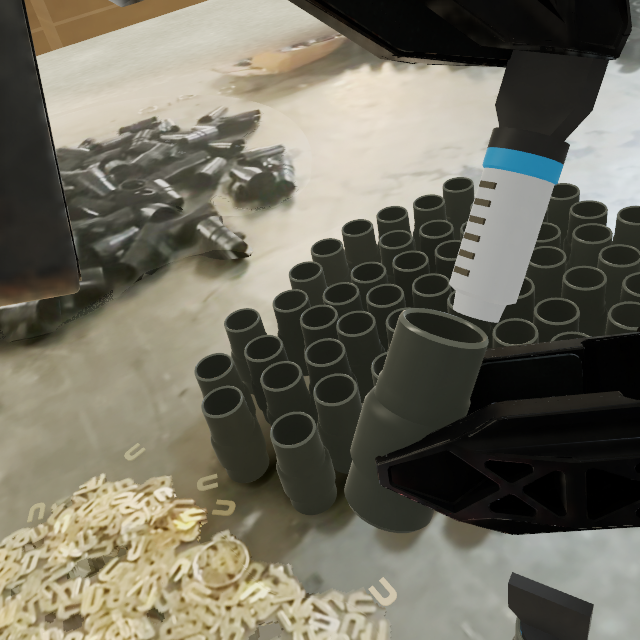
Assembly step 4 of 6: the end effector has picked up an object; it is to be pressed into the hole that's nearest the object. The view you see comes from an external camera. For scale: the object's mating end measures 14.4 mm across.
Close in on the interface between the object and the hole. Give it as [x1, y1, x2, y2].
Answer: [250, 20, 630, 400]
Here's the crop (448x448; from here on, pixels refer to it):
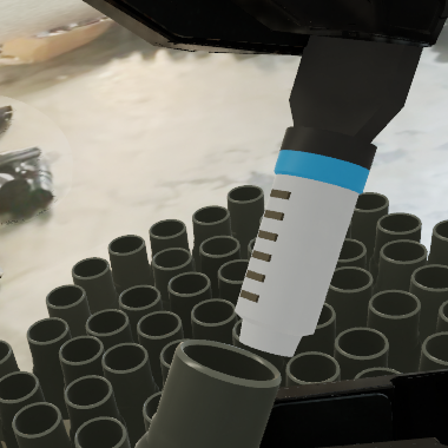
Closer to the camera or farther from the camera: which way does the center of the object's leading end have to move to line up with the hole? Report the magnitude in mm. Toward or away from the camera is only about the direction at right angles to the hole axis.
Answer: farther, 5.4 mm
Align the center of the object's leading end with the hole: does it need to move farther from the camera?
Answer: yes
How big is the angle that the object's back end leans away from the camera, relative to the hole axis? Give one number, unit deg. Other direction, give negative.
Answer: 7
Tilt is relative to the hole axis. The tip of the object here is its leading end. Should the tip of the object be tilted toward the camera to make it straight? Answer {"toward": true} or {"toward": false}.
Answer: {"toward": false}
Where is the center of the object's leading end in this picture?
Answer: (265, 348)
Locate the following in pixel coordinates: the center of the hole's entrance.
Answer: (229, 359)
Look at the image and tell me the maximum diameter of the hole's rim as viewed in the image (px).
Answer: 97 px
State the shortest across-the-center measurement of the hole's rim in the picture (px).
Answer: 27 px
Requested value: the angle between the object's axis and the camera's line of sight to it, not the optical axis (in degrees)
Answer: 83°
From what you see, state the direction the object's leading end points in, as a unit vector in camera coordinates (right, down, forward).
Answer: [-0.25, 0.95, 0.20]
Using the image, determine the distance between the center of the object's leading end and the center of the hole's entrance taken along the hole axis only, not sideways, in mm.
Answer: 5.8 mm
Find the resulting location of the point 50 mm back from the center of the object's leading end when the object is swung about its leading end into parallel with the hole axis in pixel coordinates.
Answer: (361, 61)
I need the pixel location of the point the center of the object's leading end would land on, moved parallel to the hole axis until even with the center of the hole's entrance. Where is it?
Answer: (256, 376)
